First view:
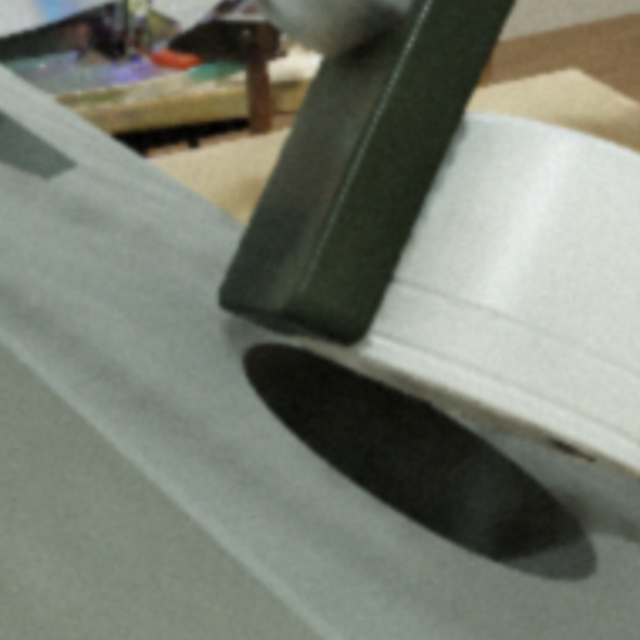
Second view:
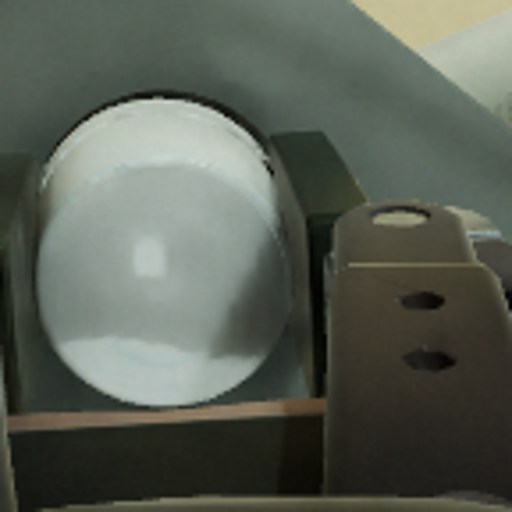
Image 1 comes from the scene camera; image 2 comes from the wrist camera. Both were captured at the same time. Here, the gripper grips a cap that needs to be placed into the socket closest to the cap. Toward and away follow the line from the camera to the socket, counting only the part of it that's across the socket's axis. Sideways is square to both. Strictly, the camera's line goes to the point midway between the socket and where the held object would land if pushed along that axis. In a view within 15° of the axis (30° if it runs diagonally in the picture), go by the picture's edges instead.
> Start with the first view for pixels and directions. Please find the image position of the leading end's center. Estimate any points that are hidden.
(449, 403)

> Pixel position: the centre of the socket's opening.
(413, 447)

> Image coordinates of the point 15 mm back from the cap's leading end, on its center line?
(515, 256)

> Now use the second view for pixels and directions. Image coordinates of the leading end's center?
(159, 221)

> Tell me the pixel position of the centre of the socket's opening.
(163, 224)

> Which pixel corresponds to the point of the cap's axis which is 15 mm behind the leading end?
(161, 260)

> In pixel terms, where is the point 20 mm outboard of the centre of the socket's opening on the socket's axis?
(161, 219)

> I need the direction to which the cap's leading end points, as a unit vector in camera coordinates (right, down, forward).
[0.02, -0.12, 0.99]

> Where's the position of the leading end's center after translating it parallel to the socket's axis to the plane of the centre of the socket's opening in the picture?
(159, 223)

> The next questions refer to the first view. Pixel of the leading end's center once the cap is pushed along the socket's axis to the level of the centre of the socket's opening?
(417, 449)

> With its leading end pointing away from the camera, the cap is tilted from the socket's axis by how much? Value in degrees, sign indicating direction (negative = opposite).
-16

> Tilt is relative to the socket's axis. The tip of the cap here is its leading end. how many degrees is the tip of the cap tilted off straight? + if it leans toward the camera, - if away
+16°

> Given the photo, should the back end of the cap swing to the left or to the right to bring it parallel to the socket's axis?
Right

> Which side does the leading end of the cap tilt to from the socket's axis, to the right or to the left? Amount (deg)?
Right, 10 deg

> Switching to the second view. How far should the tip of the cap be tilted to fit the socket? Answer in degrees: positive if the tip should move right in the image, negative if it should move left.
+2°
